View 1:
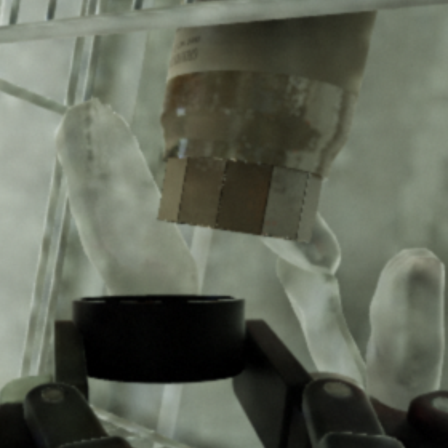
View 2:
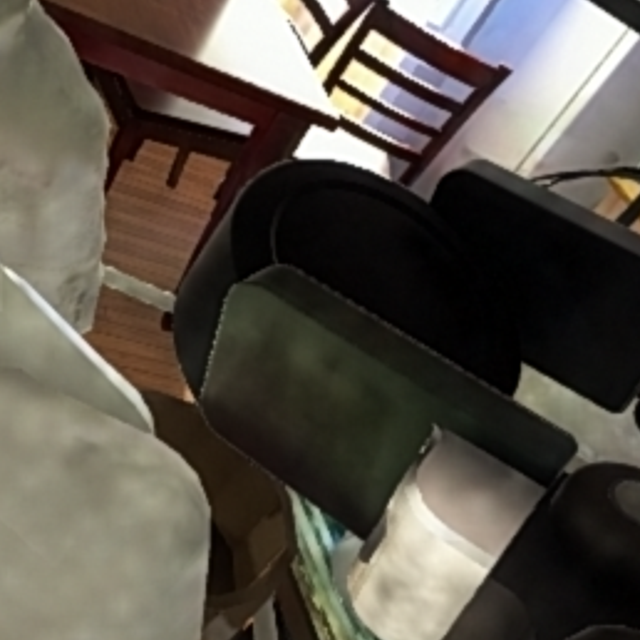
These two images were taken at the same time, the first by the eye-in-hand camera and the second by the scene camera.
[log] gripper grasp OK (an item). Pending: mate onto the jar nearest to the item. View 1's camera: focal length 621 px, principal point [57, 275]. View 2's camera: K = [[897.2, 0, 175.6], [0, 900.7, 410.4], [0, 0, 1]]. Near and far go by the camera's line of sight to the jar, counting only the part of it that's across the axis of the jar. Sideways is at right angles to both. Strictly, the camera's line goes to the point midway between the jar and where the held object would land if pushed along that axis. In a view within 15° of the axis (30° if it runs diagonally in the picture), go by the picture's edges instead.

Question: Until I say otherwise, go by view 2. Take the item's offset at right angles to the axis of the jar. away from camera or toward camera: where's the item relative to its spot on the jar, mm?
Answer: away from camera, 15.8 mm
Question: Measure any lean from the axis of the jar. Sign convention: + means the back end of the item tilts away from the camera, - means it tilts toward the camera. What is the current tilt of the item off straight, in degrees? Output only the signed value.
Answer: -11
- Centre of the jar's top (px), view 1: [230, 231]
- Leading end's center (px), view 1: [156, 298]
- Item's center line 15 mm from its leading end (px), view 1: [157, 355]
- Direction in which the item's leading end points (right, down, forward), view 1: [-0.02, -1.00, -0.01]
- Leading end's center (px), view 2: [311, 363]
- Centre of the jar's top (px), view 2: [183, 488]
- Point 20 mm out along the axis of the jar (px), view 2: [250, 397]
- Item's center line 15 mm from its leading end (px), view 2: [370, 300]
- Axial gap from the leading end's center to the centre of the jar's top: 20.3 mm
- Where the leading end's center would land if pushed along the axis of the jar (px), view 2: [243, 451]
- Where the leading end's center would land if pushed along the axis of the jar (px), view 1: [169, 221]
